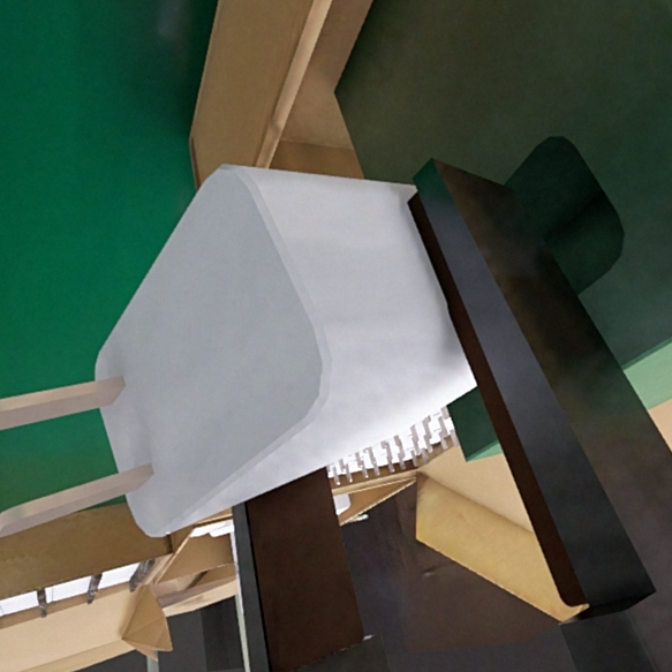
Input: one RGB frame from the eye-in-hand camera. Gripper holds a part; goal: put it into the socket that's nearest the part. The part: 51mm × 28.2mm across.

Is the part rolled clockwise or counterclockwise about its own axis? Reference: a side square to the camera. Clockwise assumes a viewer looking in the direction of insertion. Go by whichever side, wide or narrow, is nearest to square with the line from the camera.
Counterclockwise
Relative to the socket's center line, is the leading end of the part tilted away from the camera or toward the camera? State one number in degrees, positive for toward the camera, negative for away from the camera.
-18
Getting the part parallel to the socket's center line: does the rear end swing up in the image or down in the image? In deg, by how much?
Up, 4°
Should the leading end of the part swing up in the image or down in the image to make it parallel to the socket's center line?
Down
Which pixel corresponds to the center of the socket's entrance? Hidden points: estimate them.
(508, 265)
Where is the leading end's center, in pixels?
(430, 323)
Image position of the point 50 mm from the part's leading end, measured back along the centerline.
(173, 377)
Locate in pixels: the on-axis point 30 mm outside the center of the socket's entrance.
(383, 264)
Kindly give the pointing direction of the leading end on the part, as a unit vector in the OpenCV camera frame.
[0.66, -0.06, 0.75]
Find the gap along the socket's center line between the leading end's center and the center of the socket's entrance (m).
0.0200 m
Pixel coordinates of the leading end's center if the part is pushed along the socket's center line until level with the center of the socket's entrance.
(510, 318)
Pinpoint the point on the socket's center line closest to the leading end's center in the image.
(429, 264)
